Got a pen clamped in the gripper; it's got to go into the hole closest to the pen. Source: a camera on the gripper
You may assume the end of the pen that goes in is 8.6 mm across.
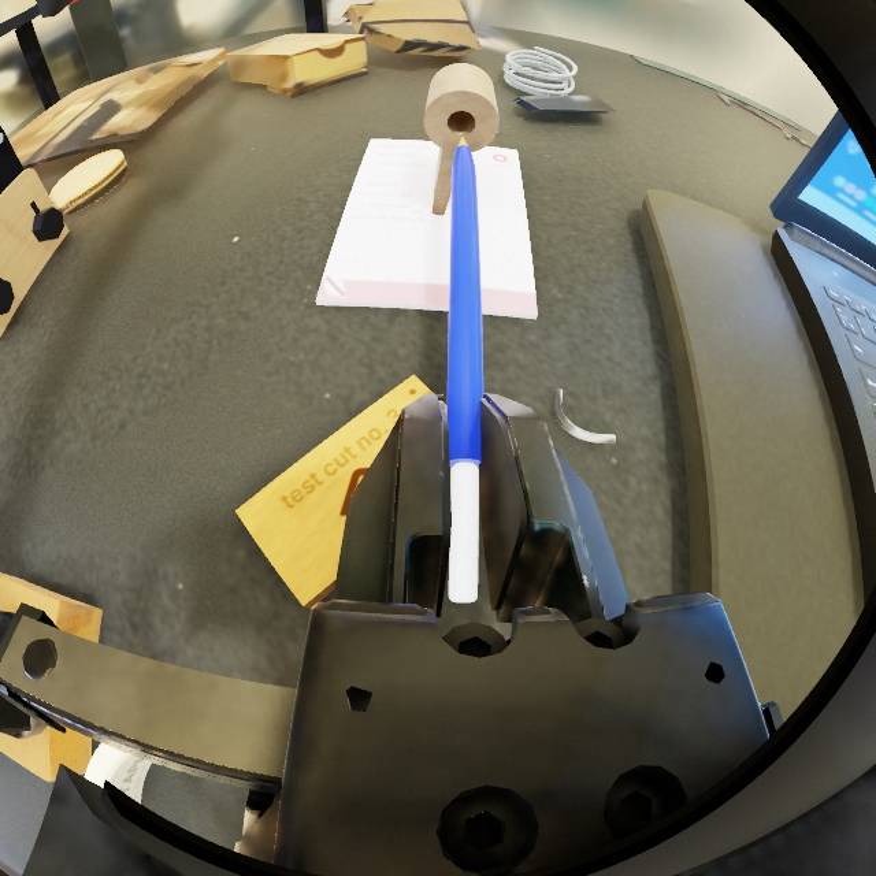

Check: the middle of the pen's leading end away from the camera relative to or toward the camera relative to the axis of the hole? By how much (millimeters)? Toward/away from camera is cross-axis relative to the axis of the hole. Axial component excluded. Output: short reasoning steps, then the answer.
Leading end at [462, 137], hole at [461, 123]
Gap along the axis ≈ 0.3 mm
Pushed straight in, it lands at [462, 137]
Its miss has a component of 14.4 px away from the camera
Scale that way ≈ 2.16 px/mm
Offset = 14.4 / 2.16 = 6.7 mm
Answer: Away, 6.7 mm
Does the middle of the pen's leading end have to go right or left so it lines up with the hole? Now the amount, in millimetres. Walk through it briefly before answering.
Leading end at [462, 137], hole at [461, 123]
Gap along the axis ≈ 0.3 mm
Pushed straight in, it lands at [462, 137]
Its miss has a component of 1.0 px right
Scale that way ≈ 2.56 px/mm
Offset = 1.0 / 2.56 = 0.4 mm
Answer: Left, 0.4 mm
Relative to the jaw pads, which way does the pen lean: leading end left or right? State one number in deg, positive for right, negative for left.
0
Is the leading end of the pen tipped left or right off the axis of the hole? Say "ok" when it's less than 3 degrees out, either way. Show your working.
Leading end at [462, 137]
50 mm back along its center line: [463, 215]
If it were straight, that would be at [461, 202]
The difference has a component of 2.0 px right
At about 3.16 px/mm, that's 2.0 / 3.16 = 0.6 mm
Its tail end leans asin(0.6 / 50) = 1° that way, so its leading end points left
Answer: ok
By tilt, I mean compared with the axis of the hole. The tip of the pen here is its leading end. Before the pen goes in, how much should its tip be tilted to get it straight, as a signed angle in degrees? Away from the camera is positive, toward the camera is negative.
+6°
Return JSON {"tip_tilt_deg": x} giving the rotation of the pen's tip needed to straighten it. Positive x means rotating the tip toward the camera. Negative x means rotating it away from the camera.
{"tip_tilt_deg": -6}
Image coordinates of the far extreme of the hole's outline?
[461, 135]
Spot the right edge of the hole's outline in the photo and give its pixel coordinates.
[475, 123]
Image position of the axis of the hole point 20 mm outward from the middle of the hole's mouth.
[461, 143]
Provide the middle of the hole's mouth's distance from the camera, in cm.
18.6 cm
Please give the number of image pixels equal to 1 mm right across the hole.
2.6
